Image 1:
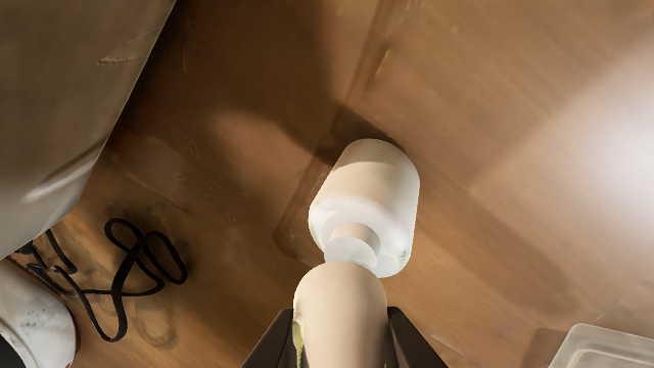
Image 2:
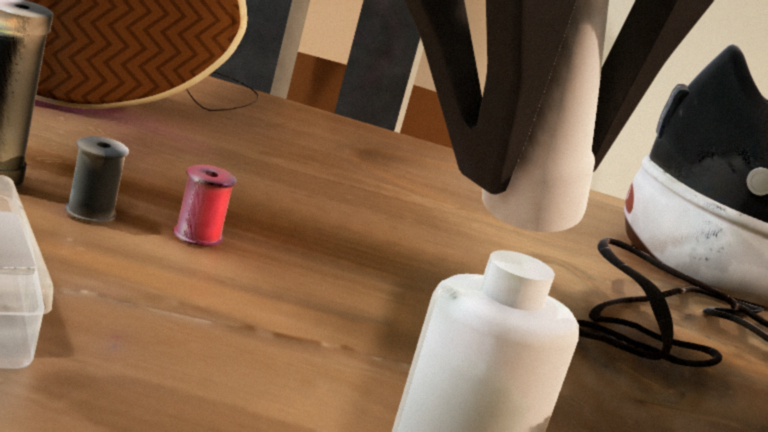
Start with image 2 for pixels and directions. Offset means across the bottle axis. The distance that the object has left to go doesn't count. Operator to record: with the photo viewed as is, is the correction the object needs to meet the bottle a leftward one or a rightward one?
Rightward
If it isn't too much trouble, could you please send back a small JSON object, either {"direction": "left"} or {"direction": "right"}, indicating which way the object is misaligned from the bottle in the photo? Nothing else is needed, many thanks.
{"direction": "left"}
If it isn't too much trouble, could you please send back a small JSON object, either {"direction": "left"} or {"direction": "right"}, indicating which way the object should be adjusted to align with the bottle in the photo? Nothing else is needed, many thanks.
{"direction": "right"}
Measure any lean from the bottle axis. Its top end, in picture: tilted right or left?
left
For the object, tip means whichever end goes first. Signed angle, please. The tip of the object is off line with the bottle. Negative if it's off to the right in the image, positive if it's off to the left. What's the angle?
-4.6°
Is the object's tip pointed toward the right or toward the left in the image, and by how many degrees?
Toward the right, 4.6°
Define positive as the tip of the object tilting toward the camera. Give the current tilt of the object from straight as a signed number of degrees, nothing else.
-14.2
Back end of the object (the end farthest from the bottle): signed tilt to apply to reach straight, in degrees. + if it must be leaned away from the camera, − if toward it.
14.2°
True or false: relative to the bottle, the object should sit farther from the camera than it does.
False
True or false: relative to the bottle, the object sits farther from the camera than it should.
True
